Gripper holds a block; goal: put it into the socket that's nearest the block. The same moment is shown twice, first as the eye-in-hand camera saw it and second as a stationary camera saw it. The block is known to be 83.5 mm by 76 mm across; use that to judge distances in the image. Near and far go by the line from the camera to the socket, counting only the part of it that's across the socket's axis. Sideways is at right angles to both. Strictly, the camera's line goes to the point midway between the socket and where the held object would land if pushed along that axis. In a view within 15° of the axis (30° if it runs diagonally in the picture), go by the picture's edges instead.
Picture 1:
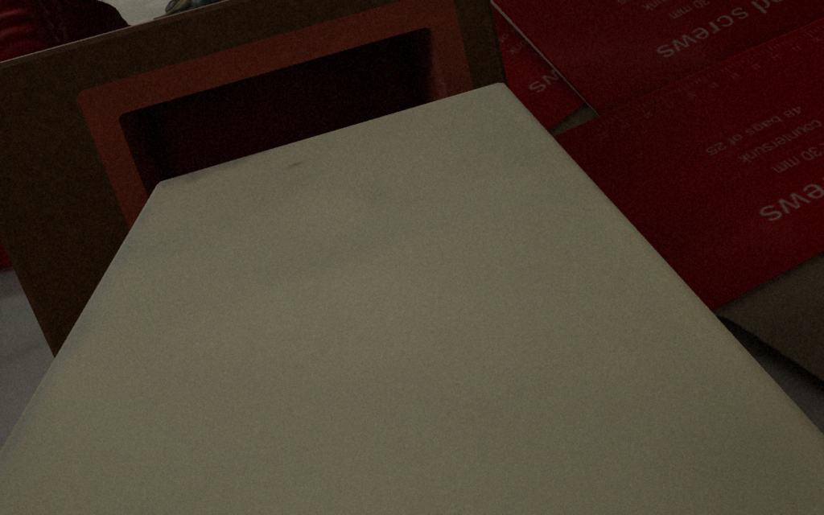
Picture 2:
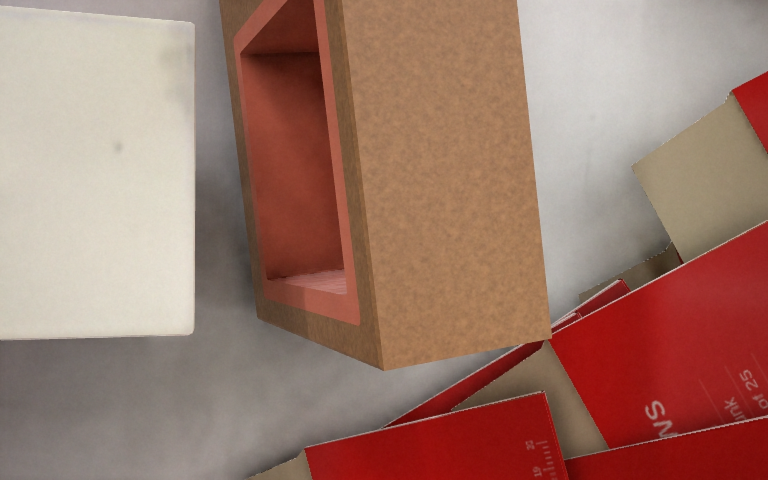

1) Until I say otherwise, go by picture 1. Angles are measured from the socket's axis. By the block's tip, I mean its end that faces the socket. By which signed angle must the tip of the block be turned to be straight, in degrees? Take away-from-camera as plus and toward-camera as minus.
+4°
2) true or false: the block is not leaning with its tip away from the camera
true
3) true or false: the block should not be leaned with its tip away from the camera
false
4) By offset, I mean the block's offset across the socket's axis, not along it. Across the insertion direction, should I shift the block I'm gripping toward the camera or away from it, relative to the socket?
I should shift it toward the camera.
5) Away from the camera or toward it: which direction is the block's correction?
Toward the camera.
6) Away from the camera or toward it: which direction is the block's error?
Away from the camera.
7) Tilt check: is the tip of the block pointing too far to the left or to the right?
right
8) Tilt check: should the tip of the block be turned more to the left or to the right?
left
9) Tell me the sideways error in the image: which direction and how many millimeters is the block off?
Right, 6.3 mm
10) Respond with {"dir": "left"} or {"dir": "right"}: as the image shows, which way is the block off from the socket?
{"dir": "right"}
